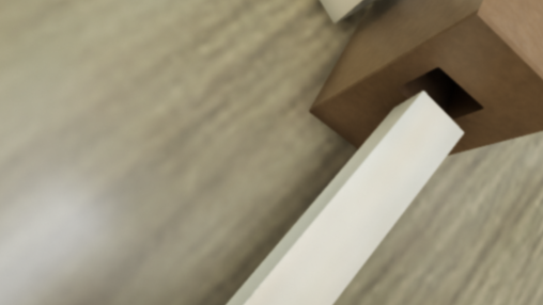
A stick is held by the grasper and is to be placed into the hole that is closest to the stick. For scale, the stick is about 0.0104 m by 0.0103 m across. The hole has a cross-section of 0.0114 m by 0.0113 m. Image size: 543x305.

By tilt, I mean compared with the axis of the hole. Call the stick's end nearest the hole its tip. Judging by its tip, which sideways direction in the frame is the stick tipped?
Right
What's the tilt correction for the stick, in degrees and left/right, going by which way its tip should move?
12° left
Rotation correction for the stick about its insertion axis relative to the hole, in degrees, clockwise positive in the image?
+7
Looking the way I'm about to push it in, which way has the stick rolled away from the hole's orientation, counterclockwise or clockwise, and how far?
Counterclockwise, 7°.
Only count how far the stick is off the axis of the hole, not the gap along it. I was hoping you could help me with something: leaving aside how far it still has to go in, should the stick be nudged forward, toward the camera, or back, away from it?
forward
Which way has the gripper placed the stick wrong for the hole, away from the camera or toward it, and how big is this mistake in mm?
Away from the camera, 2.4 mm.
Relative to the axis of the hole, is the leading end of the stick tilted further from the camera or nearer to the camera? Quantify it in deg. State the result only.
0 degrees
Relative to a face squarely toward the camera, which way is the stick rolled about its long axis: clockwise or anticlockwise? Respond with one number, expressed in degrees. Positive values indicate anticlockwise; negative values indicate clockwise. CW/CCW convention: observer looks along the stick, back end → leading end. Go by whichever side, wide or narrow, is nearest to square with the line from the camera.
-15
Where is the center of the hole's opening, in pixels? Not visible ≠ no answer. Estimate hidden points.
(438, 98)
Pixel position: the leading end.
(428, 119)
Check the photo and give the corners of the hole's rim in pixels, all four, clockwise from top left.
(395, 88), (438, 66), (484, 108), (438, 124)
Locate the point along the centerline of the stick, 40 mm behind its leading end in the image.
(283, 297)
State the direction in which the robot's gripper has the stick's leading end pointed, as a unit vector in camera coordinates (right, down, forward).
[0.62, -0.72, 0.31]
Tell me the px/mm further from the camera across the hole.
3.5
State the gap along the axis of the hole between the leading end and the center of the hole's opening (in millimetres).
3.3 mm
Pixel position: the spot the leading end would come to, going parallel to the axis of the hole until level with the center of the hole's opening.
(434, 105)
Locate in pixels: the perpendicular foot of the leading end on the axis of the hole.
(432, 112)
